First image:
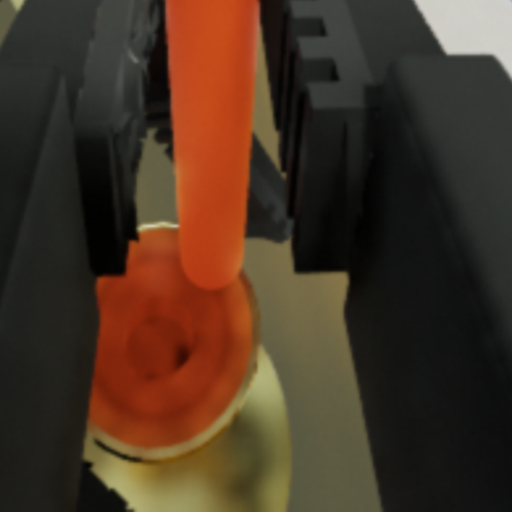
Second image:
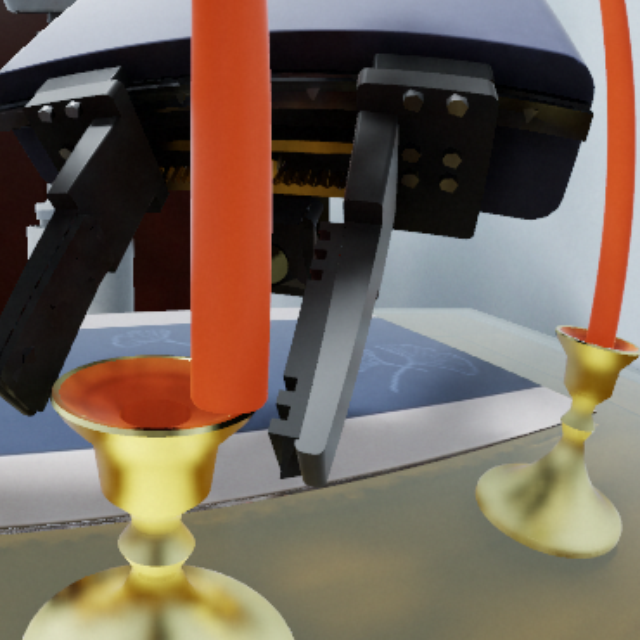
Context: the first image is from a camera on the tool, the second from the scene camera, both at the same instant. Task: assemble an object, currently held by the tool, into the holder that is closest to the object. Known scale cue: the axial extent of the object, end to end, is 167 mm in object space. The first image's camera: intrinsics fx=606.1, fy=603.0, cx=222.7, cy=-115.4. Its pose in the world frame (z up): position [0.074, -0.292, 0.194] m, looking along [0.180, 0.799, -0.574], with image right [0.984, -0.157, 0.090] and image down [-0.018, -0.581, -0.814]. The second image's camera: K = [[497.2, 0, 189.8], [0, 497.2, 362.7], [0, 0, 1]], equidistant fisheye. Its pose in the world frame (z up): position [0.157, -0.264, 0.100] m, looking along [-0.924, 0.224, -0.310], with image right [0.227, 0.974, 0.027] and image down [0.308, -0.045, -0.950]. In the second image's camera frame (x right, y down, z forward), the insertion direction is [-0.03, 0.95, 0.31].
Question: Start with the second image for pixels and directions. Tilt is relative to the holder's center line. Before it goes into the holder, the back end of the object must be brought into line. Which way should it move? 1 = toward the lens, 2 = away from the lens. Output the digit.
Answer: 1

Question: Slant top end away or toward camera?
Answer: toward

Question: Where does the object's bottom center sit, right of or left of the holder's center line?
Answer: right

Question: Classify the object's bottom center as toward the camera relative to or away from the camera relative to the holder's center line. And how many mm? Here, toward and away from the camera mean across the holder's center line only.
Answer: toward, 8 mm

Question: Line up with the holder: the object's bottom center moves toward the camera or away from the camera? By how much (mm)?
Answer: away, 8 mm
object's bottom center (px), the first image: (211, 256)
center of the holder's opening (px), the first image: (159, 324)
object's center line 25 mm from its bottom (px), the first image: (212, 189)
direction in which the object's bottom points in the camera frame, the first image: [-0.01, 0.80, 0.59]
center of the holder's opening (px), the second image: (155, 385)
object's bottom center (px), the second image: (228, 402)
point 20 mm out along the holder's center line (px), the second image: (157, 264)
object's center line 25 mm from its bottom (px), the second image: (231, 233)
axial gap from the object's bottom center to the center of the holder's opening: 1 mm
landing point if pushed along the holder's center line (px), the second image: (228, 405)
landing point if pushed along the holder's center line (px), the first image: (211, 258)
